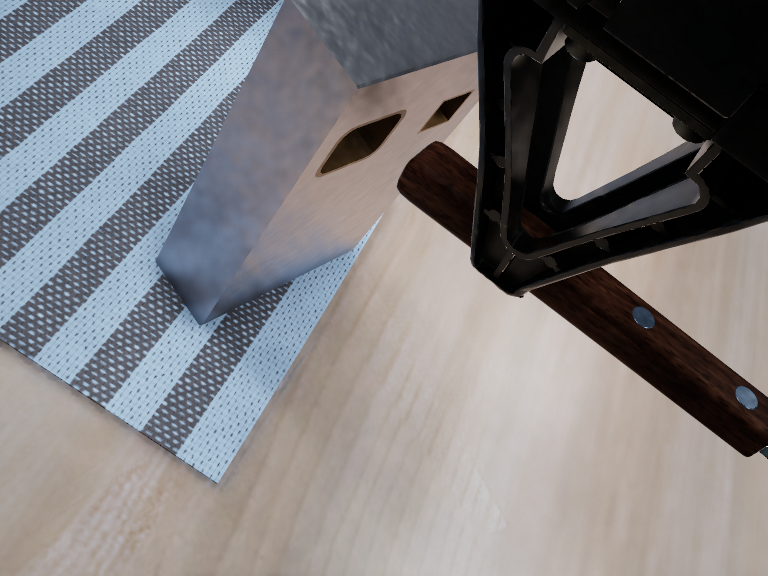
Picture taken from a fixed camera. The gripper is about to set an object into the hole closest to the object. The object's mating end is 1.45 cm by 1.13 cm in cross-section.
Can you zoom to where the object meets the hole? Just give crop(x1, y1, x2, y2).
crop(270, 50, 500, 280)
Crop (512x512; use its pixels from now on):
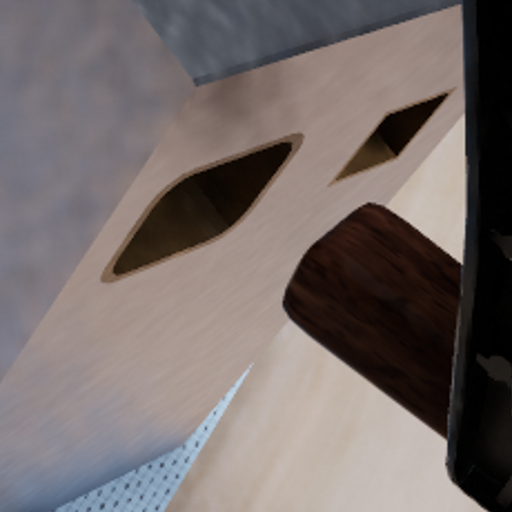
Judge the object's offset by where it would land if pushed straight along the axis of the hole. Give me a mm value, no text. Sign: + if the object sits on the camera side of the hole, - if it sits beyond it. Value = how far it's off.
-4
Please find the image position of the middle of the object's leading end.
(320, 250)
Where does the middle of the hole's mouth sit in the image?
(203, 208)
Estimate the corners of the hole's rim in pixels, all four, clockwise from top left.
(170, 182), (304, 134), (231, 231), (101, 283)
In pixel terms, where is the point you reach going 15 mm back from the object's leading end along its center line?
(432, 336)
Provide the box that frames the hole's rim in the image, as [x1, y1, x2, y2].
[101, 134, 304, 283]
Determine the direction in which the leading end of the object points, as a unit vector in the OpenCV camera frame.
[-0.77, -0.62, 0.13]
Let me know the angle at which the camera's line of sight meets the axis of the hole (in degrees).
73°
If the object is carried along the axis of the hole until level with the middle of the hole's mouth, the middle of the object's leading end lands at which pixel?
(264, 176)
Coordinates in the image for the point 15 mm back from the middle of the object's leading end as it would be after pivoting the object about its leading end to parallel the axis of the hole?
(406, 361)
